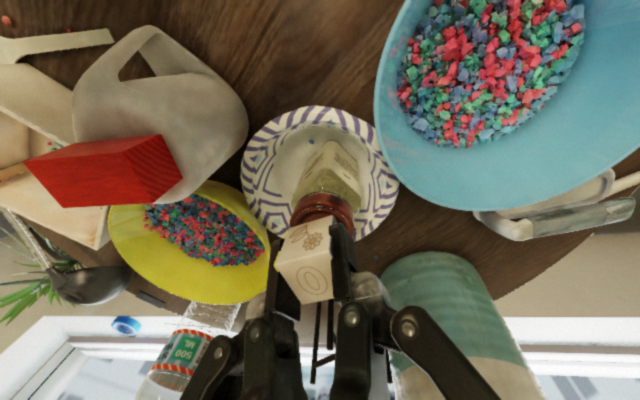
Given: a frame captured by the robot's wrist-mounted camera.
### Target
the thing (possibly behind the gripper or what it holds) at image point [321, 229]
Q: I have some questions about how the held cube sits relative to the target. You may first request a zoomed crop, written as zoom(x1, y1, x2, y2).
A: zoom(250, 160, 410, 320)
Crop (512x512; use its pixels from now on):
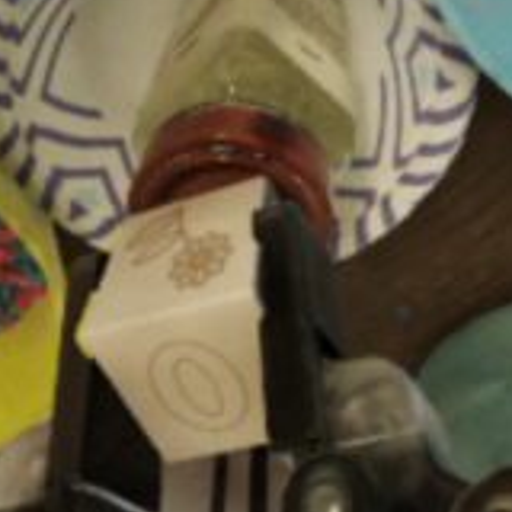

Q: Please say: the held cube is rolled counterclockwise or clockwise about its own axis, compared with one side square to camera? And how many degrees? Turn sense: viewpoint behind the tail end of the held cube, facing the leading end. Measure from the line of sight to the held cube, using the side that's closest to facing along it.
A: counterclockwise, 31°

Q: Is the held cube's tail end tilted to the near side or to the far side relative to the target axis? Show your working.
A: If it were straight, the held cube would be seen about 44° from end-on
It's seen about 40° from end-on
Its tail end leans 44 - 40 = 4° to the near side, so its leading end points to the far side
=> near side

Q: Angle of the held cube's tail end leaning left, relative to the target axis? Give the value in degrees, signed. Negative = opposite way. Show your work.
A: Leading end at (223, 259)
20 mm back along its center line: (210, 338)
If it were straight, that would be at (211, 344)
The difference has a component of 2.0 px left
At about 6.17 px/mm, that's 2.0 / 6.17 = 0.3 mm
Its tail end leans asin(0.3 / 20) = 1° that way, so its leading end points right
=> 1

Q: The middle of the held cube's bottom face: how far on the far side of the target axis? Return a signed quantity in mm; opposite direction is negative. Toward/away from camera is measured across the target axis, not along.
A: -6.5

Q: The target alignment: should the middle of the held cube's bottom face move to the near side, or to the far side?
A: far side

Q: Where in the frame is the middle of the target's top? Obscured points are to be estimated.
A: (228, 223)

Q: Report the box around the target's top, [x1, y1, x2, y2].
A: [125, 136, 332, 295]

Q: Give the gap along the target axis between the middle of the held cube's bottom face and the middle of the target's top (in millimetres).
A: 17.7 mm

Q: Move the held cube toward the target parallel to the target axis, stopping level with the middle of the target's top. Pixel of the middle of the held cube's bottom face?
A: (232, 199)
